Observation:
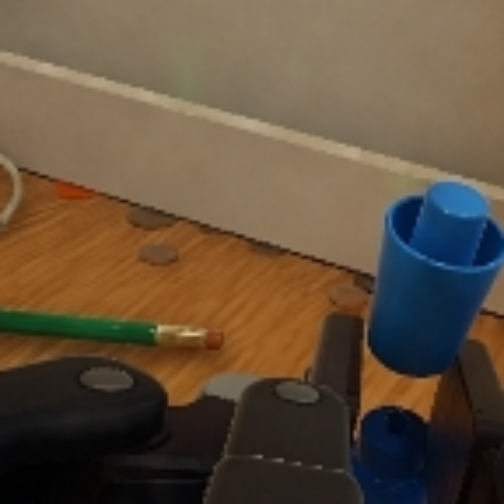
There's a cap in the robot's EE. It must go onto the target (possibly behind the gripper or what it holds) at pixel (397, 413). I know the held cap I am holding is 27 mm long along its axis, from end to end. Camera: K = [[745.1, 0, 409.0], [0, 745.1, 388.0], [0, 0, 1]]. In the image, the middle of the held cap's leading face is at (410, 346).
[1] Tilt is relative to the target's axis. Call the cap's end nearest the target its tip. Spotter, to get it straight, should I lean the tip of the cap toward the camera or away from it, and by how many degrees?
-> Toward the camera, 7.0°
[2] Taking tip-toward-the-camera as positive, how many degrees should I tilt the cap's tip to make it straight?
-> 7.0 degrees
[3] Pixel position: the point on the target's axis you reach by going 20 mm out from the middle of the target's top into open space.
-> (416, 314)
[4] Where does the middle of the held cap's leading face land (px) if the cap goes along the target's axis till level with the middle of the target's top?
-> (397, 415)
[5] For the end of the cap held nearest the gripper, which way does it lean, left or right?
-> right
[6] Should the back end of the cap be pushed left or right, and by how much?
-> Left, 5.5°
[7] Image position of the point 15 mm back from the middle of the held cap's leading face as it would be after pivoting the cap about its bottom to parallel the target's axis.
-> (426, 262)
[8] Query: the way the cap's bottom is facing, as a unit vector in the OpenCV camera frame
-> [-0.23, 0.68, 0.69]
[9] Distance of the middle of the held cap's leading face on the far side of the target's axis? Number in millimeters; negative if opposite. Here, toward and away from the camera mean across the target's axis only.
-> -0.4
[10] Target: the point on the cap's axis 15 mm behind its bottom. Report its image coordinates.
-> (435, 271)
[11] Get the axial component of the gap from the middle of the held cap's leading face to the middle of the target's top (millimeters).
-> 14.3
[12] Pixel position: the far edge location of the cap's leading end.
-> (416, 317)
